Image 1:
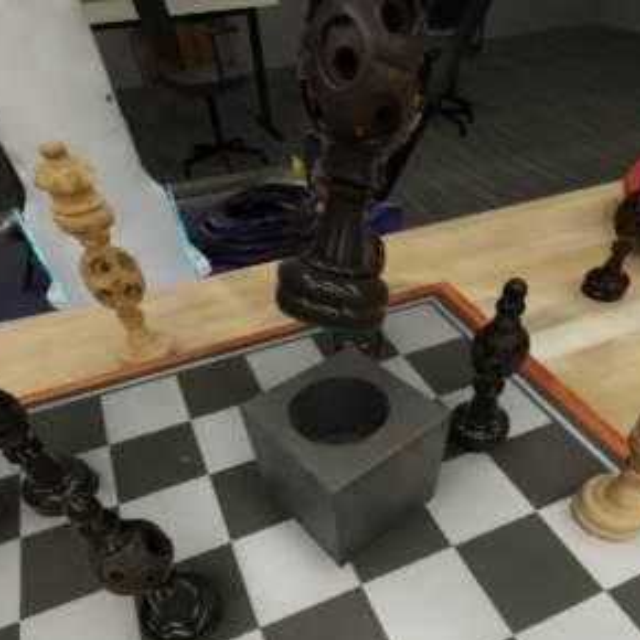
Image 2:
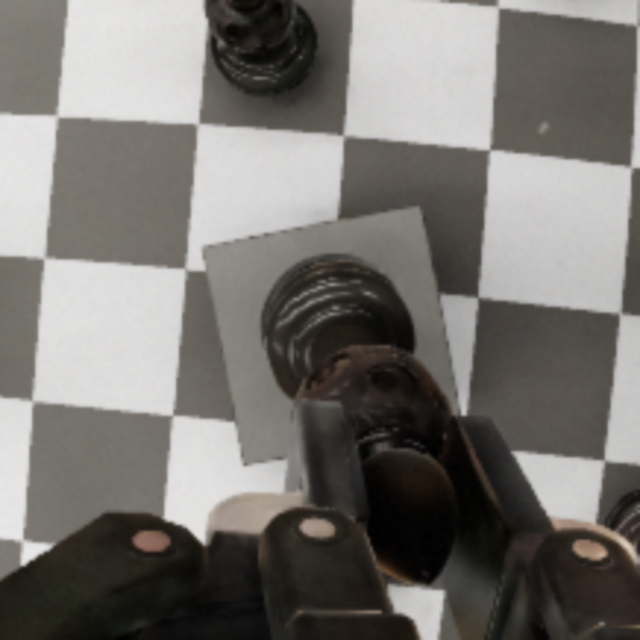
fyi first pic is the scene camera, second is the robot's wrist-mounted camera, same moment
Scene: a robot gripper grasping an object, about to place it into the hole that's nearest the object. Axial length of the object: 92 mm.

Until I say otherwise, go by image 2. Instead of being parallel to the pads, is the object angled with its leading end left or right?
left
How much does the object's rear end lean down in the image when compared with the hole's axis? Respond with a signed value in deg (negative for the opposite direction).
+20
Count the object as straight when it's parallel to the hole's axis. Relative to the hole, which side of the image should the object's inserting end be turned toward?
Right
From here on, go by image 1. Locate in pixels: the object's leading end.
[329, 316]
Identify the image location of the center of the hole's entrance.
[338, 408]
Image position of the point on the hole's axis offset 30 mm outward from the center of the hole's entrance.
[332, 321]
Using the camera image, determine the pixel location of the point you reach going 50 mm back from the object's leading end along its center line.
[372, 41]
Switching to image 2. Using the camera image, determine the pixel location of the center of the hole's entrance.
[335, 329]
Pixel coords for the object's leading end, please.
[334, 329]
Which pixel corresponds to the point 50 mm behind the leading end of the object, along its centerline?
[372, 442]
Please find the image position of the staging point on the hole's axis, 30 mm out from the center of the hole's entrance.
[333, 331]
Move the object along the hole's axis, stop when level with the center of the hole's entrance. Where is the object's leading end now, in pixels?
[336, 327]
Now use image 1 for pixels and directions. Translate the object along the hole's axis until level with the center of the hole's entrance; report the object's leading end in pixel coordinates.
[337, 408]
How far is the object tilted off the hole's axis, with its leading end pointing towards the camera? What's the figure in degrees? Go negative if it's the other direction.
+16
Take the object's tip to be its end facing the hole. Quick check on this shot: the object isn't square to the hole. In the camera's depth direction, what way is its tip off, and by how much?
Toward the camera, 16°
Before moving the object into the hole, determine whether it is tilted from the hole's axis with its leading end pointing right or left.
left
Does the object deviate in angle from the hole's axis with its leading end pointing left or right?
left
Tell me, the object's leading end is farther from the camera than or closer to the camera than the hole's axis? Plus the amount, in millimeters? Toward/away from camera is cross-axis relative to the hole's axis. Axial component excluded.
0.0 mm
